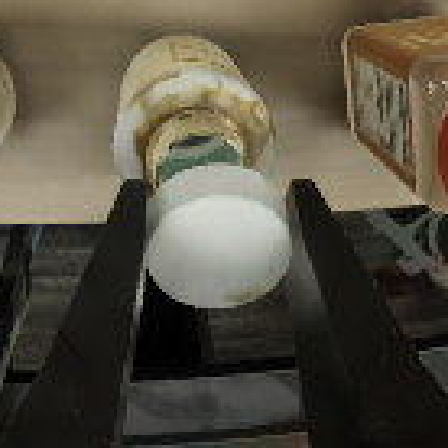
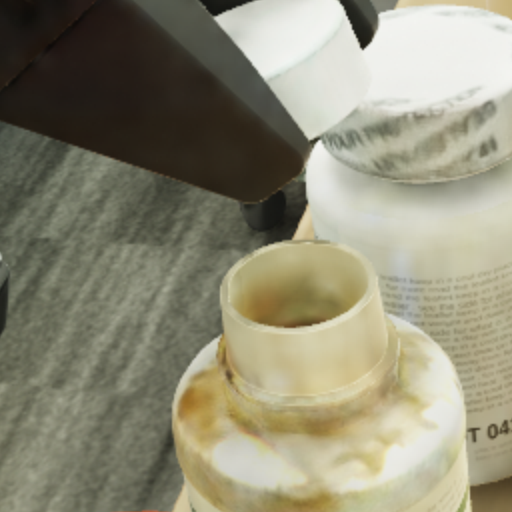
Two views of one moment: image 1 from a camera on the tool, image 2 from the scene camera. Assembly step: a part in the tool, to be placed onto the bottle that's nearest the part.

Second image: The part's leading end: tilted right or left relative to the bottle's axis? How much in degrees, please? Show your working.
Leading end at (271, 112)
10 mm back along its center line: (244, 46)
If it were straight, that would be at (262, 45)
The difference has a component of 17.6 px left
At about 7.94 px/mm, that's 17.6 / 7.94 = 2.2 mm
Its tail end leans asin(2.2 / 10) = 13° that way, so its leading end points right
Answer: Right, 13°
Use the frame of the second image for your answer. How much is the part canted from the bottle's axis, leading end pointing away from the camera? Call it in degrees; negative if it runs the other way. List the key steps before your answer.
If it were straight, the part would be seen about 59° from end-on
It's seen about 66° from end-on
Its tail end leans 66 - 59 = 7° away from the camera, so its leading end points towards the camera
Answer: -7
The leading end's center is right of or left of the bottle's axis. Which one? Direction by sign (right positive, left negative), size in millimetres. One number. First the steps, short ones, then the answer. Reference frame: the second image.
Leading end at (271, 112), bottle at (297, 283)
Gap along the axis ≈ 28.0 mm
Pushed straight on, it lands at (296, 284)
Its miss has a component of 0.8 px left
Scale that way ≈ 7.29 px/mm
Offset = 0.8 / 7.29 = 0.1 mm
Answer: -0.1
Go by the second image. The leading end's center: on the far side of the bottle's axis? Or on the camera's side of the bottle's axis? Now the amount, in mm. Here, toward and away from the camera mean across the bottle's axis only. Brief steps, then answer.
The second image: leading end at (271, 112), bottle at (297, 283)
The first image: leading end at (215, 222), bottle at (202, 176)
Let g be the gap along the axis, d the offset away from the second image's camera, and s the offset to the right in the second image
s ≈ -0.1 mm
In the second image it looks 22.4 mm out along the axis: 0.81 g + 0.59 d = 22.4
In the first image it looks 0.3 mm across the axis (right is positive): -0.99 d - 0.13 s = 0.3
Solving: g = 27.9 mm, d = -0.3 mm
Answer: Camera's side, 0.3 mm
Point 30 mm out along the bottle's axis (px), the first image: (214, 226)
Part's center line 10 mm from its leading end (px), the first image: (219, 254)
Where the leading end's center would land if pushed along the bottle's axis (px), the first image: (203, 176)
